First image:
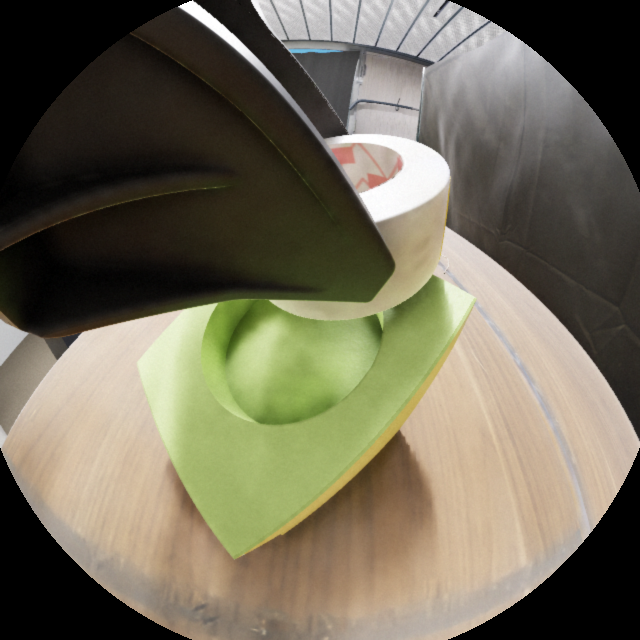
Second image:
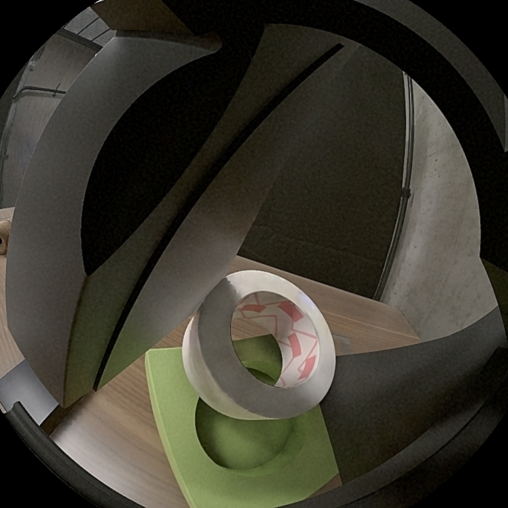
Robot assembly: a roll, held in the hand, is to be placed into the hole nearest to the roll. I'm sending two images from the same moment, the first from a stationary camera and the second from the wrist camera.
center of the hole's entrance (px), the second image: (260, 418)
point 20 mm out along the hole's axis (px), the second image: (282, 417)
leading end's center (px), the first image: (343, 239)
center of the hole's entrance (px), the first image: (280, 323)
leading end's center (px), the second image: (248, 354)
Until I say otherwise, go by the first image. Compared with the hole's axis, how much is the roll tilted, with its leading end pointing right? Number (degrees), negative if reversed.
0
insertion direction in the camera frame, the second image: [-0.47, 0.64, 0.61]
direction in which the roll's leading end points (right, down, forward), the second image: [-0.48, 0.64, 0.60]
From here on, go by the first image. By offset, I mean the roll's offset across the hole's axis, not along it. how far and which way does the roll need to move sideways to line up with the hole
31.0 mm left
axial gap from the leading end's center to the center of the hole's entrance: 10.0 mm
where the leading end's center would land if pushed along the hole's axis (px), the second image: (239, 359)
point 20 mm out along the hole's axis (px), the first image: (253, 285)
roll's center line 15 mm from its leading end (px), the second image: (263, 346)
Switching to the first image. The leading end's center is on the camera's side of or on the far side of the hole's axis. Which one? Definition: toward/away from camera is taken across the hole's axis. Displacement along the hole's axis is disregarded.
far side
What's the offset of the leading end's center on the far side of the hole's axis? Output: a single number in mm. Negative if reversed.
15.7
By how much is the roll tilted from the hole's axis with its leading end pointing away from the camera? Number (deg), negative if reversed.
1
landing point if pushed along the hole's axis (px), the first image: (348, 259)
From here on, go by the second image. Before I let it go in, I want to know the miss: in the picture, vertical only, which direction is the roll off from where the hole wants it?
Up
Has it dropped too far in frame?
No
